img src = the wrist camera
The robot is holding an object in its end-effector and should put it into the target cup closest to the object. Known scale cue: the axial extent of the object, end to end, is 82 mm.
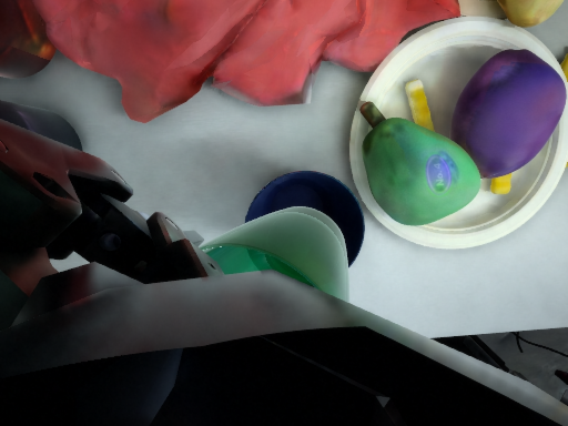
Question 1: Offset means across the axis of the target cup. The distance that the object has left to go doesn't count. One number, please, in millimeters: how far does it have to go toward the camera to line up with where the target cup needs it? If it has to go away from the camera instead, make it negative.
+3.4 mm
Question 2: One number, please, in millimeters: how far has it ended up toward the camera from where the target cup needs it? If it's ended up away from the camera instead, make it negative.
-3.4 mm
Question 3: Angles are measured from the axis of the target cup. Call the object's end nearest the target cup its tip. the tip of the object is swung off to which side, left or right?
right
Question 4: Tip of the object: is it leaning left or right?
Right.
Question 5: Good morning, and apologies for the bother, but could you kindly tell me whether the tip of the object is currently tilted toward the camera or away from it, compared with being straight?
Toward
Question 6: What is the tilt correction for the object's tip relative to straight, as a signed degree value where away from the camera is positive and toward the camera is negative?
+4°
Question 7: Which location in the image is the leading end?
(303, 245)
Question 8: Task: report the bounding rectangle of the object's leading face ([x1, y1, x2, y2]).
[264, 205, 346, 282]
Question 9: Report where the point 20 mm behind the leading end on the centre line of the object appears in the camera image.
(294, 261)
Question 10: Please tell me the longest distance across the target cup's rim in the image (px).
117
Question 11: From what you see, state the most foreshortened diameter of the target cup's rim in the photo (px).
112
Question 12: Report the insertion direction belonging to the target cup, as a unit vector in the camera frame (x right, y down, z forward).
[-0.03, -0.20, 0.98]
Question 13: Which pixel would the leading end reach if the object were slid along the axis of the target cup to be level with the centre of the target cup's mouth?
(301, 238)
